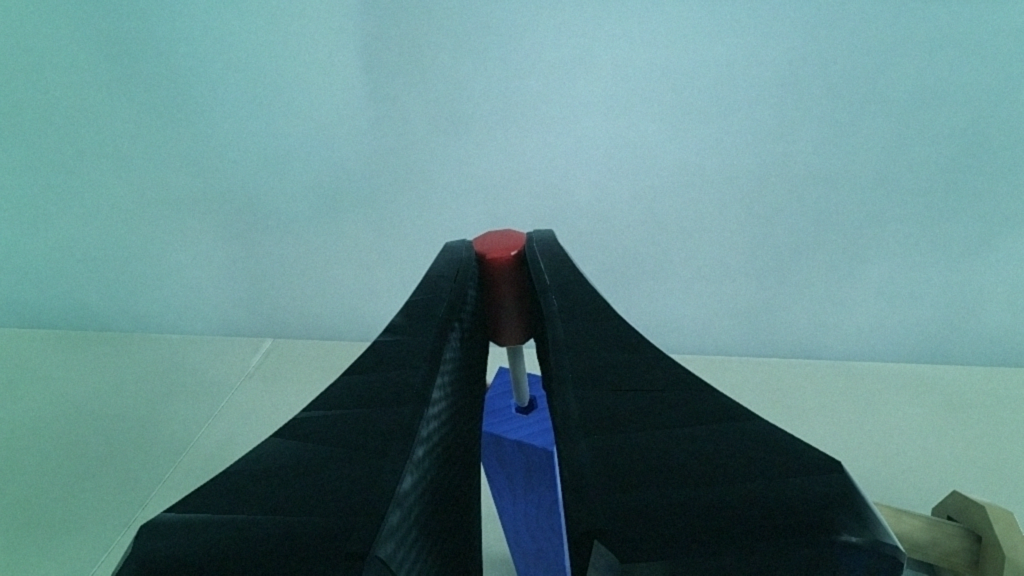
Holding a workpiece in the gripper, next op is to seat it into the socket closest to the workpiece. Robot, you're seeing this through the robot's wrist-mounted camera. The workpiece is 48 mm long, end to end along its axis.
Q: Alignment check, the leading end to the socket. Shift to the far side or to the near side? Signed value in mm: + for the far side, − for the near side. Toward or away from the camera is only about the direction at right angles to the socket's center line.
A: 3.4

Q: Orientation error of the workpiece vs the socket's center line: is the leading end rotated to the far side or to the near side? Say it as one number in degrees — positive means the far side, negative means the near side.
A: -9

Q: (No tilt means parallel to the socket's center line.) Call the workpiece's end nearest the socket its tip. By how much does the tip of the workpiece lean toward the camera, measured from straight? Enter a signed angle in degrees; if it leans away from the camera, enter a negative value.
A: 9°

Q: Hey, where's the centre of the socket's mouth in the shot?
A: [524, 404]

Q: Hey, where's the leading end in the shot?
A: [522, 404]

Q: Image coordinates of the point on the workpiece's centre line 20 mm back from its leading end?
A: [514, 345]

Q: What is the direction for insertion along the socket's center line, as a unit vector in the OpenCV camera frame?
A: [0.11, 0.76, 0.64]

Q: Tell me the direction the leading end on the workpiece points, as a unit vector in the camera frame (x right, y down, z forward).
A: [0.12, 0.86, 0.50]

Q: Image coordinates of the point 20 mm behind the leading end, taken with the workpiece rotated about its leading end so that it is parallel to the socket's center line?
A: [514, 354]

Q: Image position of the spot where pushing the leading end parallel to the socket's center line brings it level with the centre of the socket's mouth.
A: [524, 414]
